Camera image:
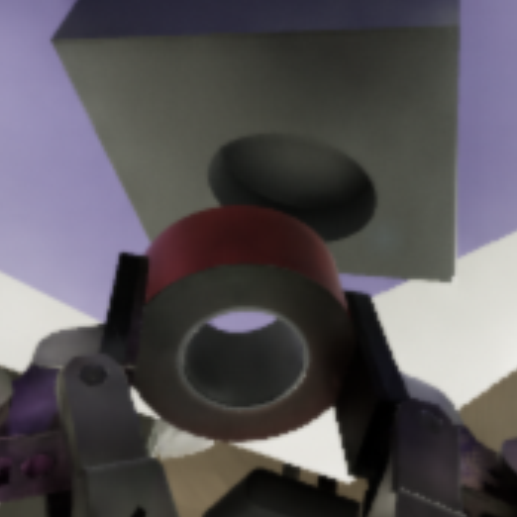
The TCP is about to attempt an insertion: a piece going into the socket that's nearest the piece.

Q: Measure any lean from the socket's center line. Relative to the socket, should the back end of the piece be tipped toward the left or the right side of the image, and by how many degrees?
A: Toward the left side, 12 degrees
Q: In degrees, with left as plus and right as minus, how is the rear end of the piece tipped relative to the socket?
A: -12°
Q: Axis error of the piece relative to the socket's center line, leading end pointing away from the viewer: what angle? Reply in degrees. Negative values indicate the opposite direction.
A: 24
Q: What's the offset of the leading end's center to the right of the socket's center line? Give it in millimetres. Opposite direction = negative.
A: -7.9
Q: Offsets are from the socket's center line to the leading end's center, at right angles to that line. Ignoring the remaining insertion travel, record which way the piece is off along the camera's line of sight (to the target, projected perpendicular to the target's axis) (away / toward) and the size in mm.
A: Toward, 10.1 mm
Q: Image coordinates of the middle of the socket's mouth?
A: [289, 192]
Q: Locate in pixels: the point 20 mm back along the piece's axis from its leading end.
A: [241, 346]
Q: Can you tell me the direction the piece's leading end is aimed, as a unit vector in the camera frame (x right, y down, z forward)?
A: [-0.04, -0.40, 0.92]
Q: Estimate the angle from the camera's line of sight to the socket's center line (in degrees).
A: 52 degrees
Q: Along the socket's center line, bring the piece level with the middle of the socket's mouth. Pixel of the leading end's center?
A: [269, 165]
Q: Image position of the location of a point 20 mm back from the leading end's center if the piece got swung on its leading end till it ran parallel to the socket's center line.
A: [218, 364]
